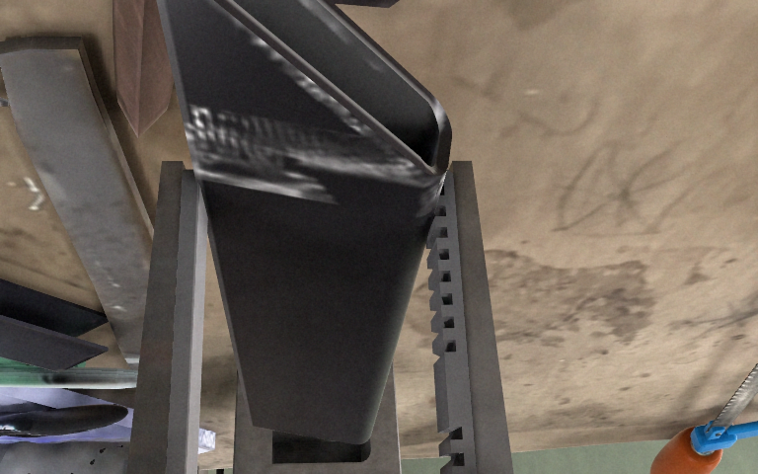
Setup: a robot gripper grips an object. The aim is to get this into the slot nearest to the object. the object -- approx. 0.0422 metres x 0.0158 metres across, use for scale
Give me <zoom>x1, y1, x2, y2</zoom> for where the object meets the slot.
<zoom>40, 54, 460, 474</zoom>
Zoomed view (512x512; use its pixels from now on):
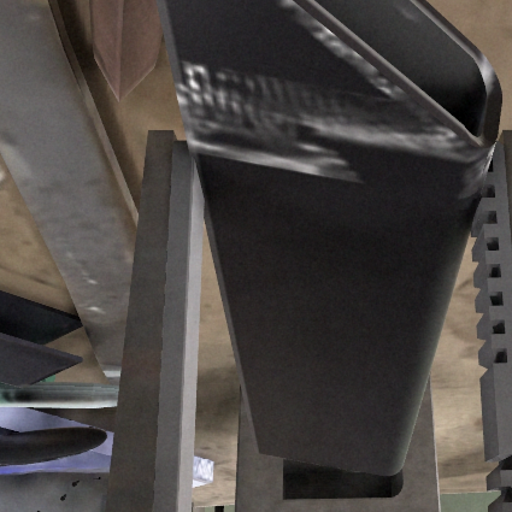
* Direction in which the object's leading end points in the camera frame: [-0.09, 0.51, 0.86]
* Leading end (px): x=334, y=439
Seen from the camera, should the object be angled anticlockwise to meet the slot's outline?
Yes
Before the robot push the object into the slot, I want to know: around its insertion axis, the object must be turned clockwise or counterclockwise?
Counterclockwise
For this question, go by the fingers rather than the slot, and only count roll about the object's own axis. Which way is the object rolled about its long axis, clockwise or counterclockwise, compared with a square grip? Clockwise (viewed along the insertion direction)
Clockwise
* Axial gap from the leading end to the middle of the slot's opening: 0.071 m
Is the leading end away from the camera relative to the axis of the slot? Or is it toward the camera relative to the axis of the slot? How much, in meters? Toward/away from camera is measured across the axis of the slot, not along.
Toward, 0.012 m
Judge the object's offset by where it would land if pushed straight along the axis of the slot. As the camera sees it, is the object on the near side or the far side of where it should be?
the near side
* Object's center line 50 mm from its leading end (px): x=336, y=376
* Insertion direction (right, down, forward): [-0.16, 0.51, 0.84]
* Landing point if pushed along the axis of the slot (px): x=316, y=500
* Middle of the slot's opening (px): x=343, y=474
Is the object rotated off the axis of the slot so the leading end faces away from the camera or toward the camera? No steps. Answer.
Away
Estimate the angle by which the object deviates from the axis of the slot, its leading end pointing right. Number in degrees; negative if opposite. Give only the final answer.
4
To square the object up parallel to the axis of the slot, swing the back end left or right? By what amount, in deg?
Right, 4°
